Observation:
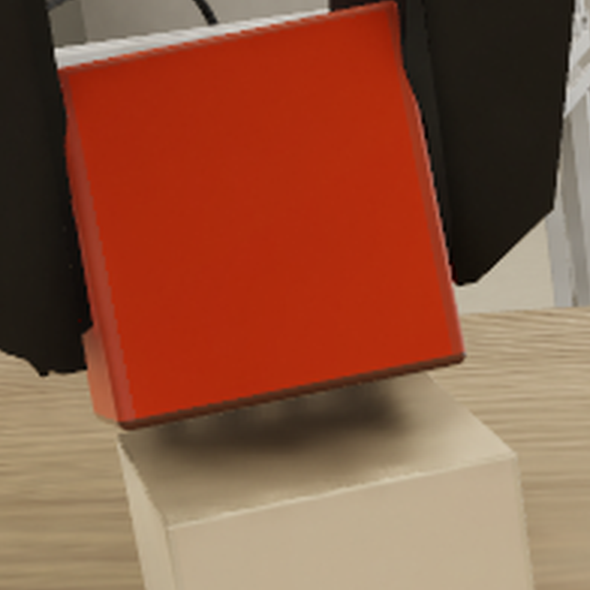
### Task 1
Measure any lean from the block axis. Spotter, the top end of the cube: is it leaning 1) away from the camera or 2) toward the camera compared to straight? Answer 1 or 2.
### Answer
1

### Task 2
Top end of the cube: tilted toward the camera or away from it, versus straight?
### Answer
Away

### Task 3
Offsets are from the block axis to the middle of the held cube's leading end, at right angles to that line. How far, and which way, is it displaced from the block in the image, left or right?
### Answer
2 mm left

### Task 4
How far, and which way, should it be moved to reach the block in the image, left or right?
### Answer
2 mm right

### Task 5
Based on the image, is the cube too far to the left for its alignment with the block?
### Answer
Yes

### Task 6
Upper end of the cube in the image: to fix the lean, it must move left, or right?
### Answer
right

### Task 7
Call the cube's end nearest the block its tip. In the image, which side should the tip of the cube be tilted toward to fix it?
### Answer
Left

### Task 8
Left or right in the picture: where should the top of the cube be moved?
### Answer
Right
